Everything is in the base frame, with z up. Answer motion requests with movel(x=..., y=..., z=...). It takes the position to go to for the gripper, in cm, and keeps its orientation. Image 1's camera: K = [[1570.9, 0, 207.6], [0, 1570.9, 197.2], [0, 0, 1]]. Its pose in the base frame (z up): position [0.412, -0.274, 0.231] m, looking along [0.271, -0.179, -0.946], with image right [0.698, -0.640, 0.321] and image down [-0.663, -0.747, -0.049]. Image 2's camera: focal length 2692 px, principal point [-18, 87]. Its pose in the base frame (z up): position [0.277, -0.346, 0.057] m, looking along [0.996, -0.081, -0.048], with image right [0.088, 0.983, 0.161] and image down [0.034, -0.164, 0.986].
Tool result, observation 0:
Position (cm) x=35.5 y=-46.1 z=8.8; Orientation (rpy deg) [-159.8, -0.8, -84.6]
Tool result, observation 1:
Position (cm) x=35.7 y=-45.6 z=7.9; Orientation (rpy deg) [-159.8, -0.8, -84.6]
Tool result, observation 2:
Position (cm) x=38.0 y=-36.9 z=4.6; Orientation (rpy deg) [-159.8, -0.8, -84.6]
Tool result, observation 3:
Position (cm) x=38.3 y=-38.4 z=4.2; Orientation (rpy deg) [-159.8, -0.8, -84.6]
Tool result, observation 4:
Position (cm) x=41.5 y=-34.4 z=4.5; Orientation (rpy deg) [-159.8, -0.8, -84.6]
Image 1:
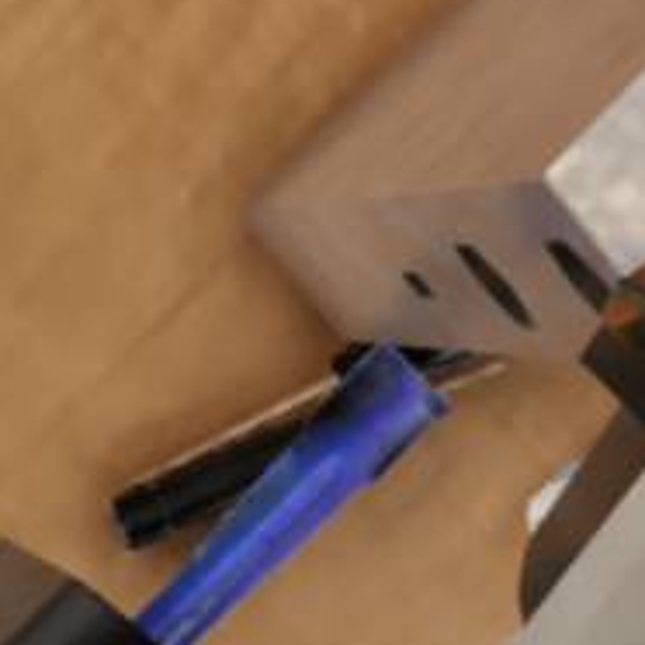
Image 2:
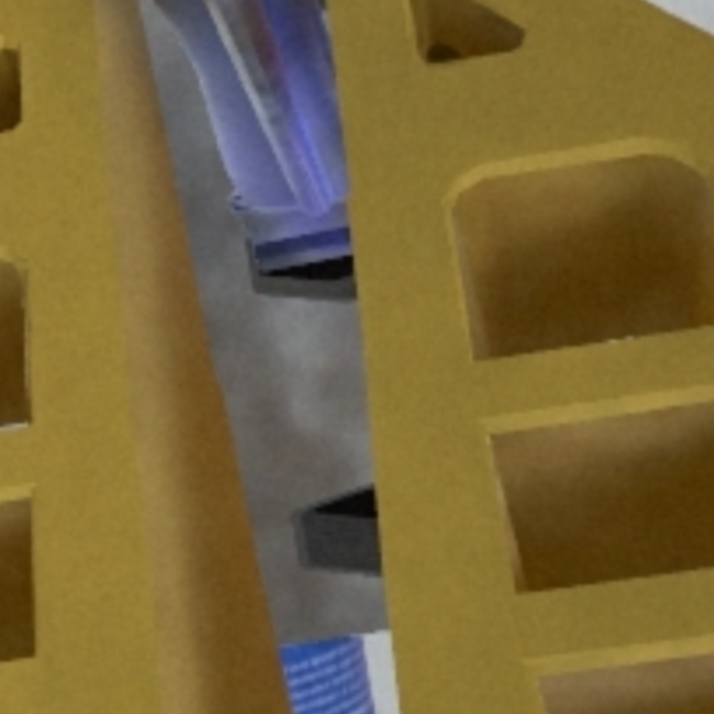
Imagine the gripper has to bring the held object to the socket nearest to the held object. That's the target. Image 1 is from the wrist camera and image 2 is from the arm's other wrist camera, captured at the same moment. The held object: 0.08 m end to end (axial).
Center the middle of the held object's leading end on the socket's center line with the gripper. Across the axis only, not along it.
movel(x=41.5, y=-34.3, z=4.7)
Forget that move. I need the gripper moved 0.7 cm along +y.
movel(x=41.5, y=-33.7, z=4.5)
